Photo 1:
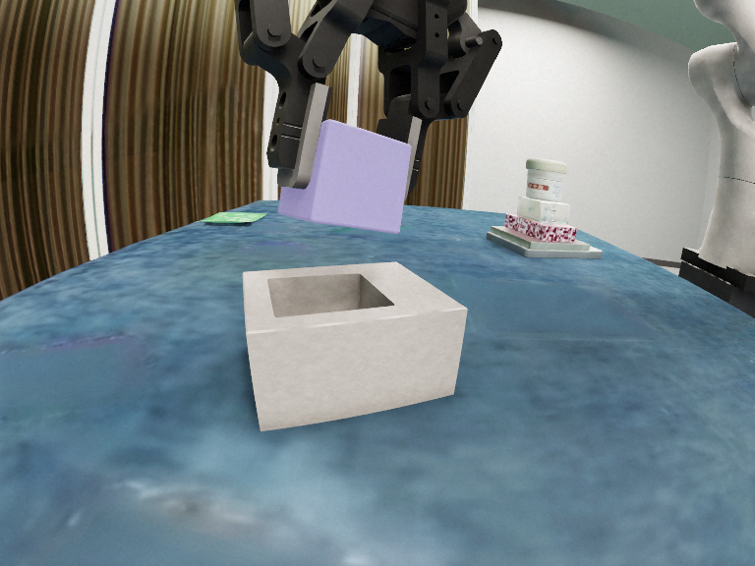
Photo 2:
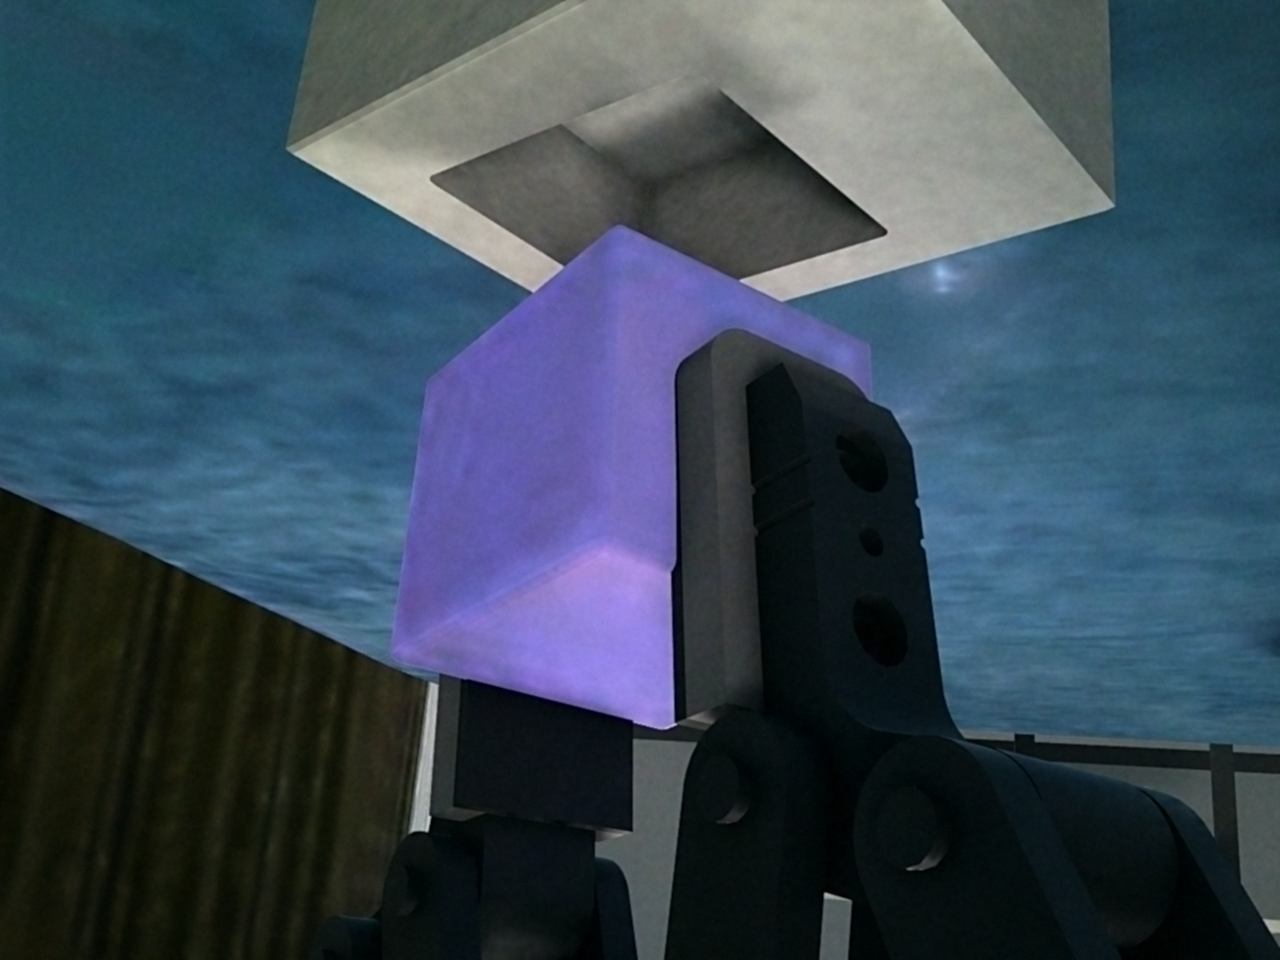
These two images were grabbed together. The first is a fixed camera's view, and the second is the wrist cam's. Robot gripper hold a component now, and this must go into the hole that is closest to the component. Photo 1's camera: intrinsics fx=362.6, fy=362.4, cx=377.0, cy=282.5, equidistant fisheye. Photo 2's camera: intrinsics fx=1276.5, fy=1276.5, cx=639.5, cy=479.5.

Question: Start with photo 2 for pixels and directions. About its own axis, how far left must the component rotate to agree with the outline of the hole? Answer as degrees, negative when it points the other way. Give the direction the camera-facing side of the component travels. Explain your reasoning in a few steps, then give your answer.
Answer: Across its leading end, its midline runs from (506, 304) to (760, 412)
Matched to the hole, that would run from (531, 286) to (734, 425)
So it's rolled about 14° left
Answer: -14

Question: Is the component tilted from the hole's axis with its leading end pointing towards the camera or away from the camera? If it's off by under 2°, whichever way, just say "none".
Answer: away

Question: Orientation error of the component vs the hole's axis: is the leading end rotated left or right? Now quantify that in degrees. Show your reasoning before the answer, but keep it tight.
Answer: Leading end at (641, 361)
30 mm back along its center line: (638, 603)
If it were straight, that would be at (616, 618)
The difference has a component of 19.8 px right
At about 9.52 px/mm, that's 19.8 / 9.52 = 2.1 mm
Its back end leans asin(2.1 / 30) = 4° that way, so its leading end points left
Answer: left, 4°

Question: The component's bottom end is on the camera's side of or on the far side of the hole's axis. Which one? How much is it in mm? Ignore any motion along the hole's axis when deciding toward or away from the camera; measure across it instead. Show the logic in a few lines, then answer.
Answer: Photo 2: leading end at (641, 361), hole at (657, 207)
Photo 1: leading end at (335, 223), hole at (324, 291)
Let g be the gap along the axis, d the offset away from photo 2's camera, and s the offset to the right in photo 2
s ≈ -0.1 mm
In photo 2 it looks 17.4 mm out along the axis: 0.86 g + 0.51 d = 17.4
In photo 1 it looks 26.9 mm out along the axis: 0.94 g - 0.3 d - 0.17 s = 26.9
Solving: g = 25.7 mm, d = -9.2 mm
Answer: camera's side, 9.2 mm

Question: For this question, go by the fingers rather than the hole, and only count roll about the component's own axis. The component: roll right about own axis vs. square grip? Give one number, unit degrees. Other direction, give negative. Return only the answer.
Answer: -1
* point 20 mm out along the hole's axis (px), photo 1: (324, 241)
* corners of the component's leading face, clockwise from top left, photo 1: (275, 213), (352, 223), (400, 234), (311, 222)
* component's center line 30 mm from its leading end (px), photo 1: (348, 149)
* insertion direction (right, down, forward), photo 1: [-0.04, 0.95, 0.32]
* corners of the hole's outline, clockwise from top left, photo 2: (422, 181), (690, 60), (891, 234), (635, 311)
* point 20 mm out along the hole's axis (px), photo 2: (643, 349)
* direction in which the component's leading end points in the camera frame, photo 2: [0.01, -0.88, 0.48]
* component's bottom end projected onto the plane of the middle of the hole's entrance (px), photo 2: (660, 168)
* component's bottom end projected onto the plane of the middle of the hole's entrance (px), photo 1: (334, 284)
